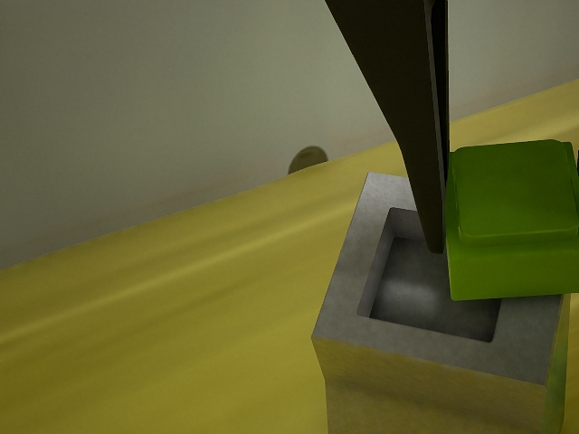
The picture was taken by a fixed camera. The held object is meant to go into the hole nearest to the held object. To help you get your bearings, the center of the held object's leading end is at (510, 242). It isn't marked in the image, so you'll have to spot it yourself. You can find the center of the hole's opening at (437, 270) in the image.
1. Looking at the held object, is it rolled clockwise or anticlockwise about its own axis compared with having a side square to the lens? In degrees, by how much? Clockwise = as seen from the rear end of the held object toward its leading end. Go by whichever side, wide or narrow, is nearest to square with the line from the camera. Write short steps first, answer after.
Across its leading end, its midline runs from (446, 247) to (575, 237)
Square to the camera, that would run from (446, 238) to (576, 246)
So it's rolled about 9° anticlockwise
Final answer: Anticlockwise, 9 degrees

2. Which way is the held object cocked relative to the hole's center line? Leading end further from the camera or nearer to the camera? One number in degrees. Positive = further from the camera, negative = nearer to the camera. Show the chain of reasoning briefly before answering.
If it were straight, the held object would be seen about 33° from end-on
It's seen about 33° from end-on
Its rear end leans 33 - 33 = 0°
Final answer: 0

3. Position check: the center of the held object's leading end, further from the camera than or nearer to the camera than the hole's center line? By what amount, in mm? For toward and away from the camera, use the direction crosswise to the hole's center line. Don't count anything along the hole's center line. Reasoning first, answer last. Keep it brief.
Leading end at (510, 242), hole at (437, 270)
Gap along the axis ≈ 0.8 mm
Pushed straight in, it lands at (510, 244)
Its miss has a component of 26.4 px further from the camera
Scale that way ≈ 3.35 px/mm
Offset = 26.4 / 3.35 = 7.9 mm
Final answer: Further, 7.9 mm

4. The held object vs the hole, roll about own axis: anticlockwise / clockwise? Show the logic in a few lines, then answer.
Across its leading end, its midline runs from (446, 247) to (575, 237)
Matched to the hole, that would run from (447, 231) to (575, 253)
So it's rolled about 17° anticlockwise
Final answer: Anticlockwise
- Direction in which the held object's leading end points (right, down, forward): [0.17, 0.57, 0.80]
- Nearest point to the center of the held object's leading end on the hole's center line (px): (437, 269)
